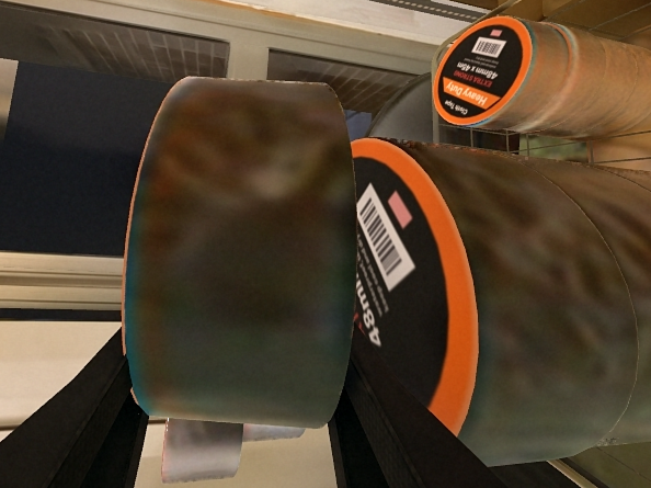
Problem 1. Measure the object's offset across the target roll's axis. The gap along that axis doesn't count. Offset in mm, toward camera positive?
6.3 mm
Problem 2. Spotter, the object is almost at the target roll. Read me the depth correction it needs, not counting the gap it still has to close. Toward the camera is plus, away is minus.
-6.3 mm
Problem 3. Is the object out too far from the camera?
No
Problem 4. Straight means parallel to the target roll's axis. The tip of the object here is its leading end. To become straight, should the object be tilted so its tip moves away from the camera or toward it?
It should be tilted so its tip moves away from the camera.
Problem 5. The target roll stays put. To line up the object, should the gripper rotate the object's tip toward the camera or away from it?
Rotate the tip 11° away from the camera.
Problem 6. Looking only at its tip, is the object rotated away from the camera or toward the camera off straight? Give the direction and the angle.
Toward the camera, 11°
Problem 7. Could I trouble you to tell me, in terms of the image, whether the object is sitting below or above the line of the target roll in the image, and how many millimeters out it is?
Above, 14.9 mm
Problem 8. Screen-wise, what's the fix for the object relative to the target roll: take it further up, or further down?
Take it further down on the screen.
